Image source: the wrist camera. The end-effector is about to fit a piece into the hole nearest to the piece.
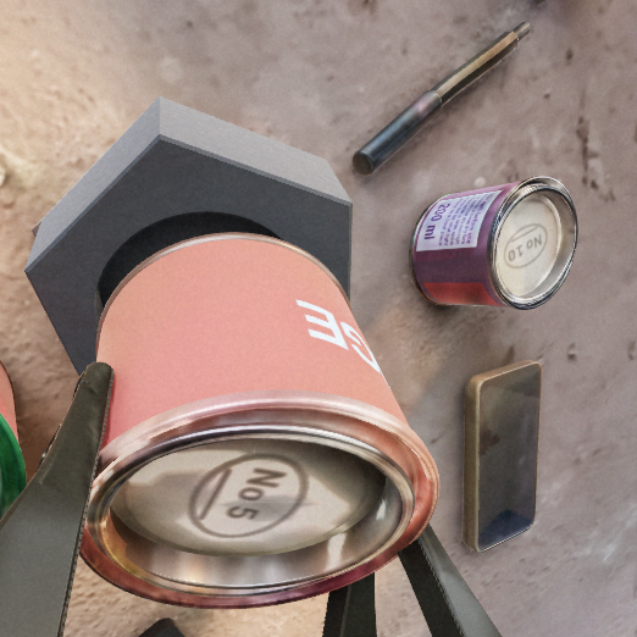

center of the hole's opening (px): (203, 316)
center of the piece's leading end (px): (225, 355)
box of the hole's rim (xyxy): [94, 212, 308, 393]
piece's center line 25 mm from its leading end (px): (232, 410)
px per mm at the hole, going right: 2.5
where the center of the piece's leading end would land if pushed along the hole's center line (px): (214, 278)
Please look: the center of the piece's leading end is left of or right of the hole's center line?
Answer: right
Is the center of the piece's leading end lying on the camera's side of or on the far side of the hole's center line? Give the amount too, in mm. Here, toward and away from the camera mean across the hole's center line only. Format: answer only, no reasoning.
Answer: 16.4 mm to the camera's side
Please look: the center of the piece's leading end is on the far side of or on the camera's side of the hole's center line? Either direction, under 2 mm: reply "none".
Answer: camera's side
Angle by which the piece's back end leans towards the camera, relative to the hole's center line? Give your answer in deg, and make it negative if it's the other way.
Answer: 3
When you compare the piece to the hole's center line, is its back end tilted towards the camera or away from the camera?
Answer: towards
